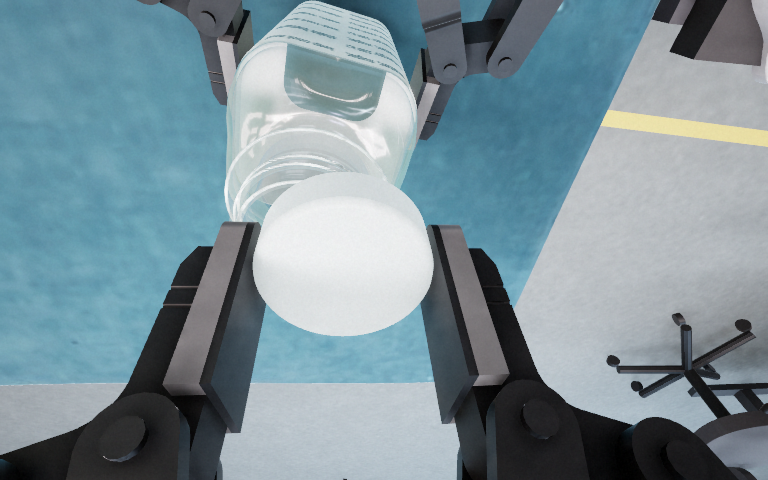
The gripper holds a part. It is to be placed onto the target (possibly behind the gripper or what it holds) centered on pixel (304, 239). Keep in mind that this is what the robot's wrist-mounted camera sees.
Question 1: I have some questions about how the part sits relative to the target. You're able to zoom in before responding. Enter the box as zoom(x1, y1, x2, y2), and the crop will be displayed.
zoom(150, 20, 540, 410)
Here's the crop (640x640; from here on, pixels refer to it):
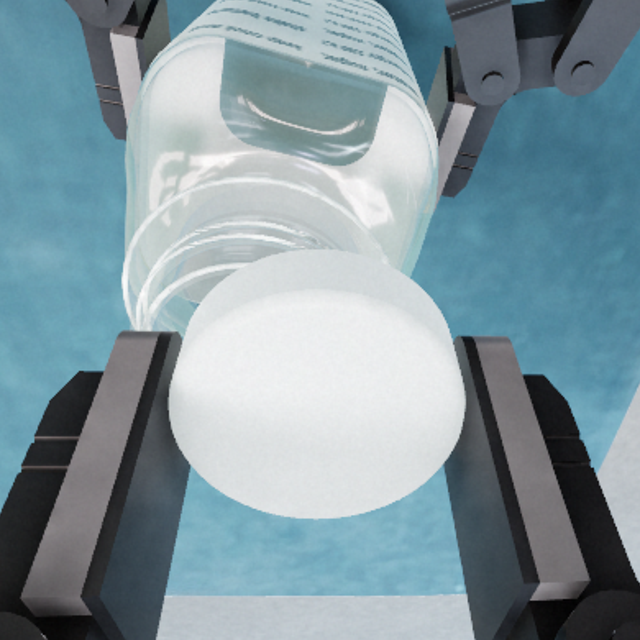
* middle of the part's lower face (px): [321, 371]
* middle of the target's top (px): [254, 360]
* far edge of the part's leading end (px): [307, 466]
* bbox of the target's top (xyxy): [139, 263, 365, 438]
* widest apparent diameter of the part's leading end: 271 px
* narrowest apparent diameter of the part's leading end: 217 px
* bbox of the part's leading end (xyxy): [182, 249, 453, 466]
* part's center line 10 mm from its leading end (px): [320, 416]
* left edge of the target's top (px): [137, 348]
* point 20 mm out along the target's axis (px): [235, 464]
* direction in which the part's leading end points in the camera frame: [-0.08, -0.58, 0.81]
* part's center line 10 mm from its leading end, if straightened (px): [319, 419]
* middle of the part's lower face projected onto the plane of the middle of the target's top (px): [321, 364]

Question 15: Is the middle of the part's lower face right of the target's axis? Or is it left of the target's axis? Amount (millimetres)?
right, 9.8 mm

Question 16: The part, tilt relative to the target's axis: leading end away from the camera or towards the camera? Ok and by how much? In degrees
away, 3 deg
